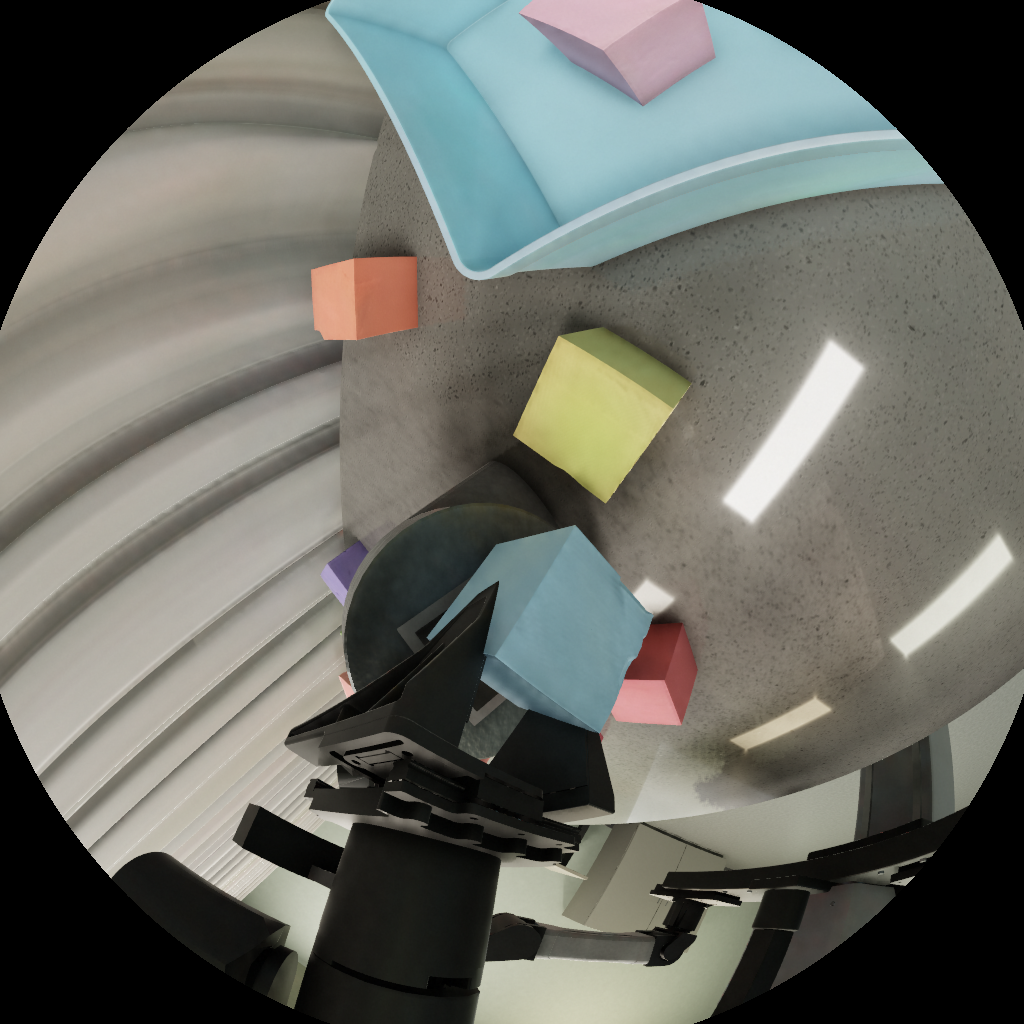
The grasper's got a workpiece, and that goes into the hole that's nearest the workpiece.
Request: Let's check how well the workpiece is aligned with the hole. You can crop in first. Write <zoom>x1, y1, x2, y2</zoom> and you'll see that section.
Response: <zoom>290, 430, 660, 800</zoom>
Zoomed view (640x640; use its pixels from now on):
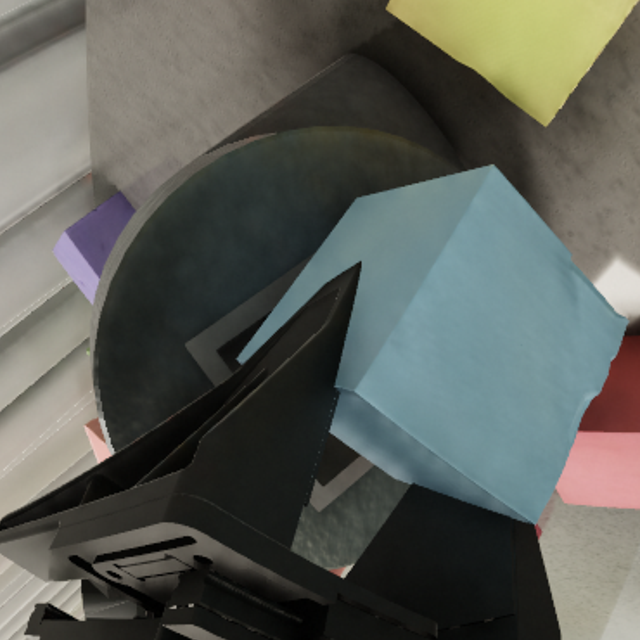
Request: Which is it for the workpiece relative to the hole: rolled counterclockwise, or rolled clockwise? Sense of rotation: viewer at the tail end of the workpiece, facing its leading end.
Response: counterclockwise
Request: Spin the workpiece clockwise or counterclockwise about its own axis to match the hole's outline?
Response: clockwise
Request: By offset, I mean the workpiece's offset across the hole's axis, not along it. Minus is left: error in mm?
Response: -1.1 mm
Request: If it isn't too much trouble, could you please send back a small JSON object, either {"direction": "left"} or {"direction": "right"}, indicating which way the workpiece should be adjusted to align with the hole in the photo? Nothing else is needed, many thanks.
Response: {"direction": "right"}
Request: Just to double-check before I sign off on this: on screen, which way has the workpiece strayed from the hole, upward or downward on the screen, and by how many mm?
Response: Upward, 16.3 mm
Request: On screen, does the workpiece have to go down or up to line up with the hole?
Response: Down
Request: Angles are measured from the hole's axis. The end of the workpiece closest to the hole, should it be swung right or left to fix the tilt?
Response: It should be swung right.
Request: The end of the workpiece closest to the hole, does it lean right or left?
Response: It leans left.
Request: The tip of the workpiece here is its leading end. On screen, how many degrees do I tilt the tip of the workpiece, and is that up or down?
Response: 10°, up
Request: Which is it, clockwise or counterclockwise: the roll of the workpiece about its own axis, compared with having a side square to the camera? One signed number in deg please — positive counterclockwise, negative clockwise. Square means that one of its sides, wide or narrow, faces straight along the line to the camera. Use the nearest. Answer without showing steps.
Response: -31
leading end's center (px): x=373, y=341
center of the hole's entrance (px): x=342, y=369
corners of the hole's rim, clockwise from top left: x=215, y=350, x=364, y=241, x=449, y=380, x=322, y=487
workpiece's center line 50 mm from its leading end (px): x=490, y=351
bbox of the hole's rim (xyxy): [215, 241, 449, 487]
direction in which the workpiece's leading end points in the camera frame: [-0.56, 0.20, 0.80]
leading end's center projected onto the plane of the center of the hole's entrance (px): x=339, y=323
